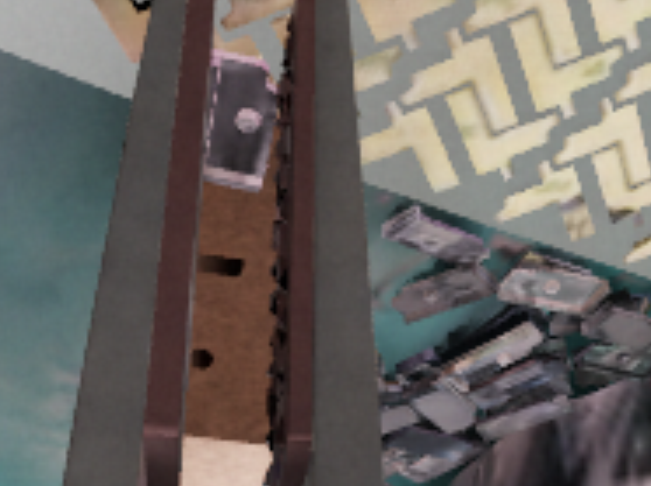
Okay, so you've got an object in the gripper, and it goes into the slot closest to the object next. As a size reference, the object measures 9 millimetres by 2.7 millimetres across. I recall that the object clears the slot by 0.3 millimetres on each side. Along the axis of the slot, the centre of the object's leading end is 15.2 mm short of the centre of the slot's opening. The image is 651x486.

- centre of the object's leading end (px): (228, 178)
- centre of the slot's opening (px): (208, 263)
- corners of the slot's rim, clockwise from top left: (175, 249), (243, 259), (242, 277), (172, 268)
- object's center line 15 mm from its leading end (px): (242, 99)
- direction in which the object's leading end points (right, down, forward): [-0.16, 0.76, 0.63]
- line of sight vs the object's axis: 40°
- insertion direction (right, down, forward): [-0.19, 0.80, 0.57]
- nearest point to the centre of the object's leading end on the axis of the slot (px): (224, 189)
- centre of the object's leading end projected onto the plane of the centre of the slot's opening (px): (212, 252)
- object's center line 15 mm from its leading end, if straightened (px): (246, 94)
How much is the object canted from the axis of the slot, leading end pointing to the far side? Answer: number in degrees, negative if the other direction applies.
4
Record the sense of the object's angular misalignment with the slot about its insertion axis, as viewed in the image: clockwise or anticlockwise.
clockwise
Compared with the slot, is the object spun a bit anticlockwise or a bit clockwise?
clockwise
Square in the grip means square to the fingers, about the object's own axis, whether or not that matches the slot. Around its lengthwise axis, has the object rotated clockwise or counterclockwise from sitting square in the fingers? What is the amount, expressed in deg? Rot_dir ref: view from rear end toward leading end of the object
8° clockwise
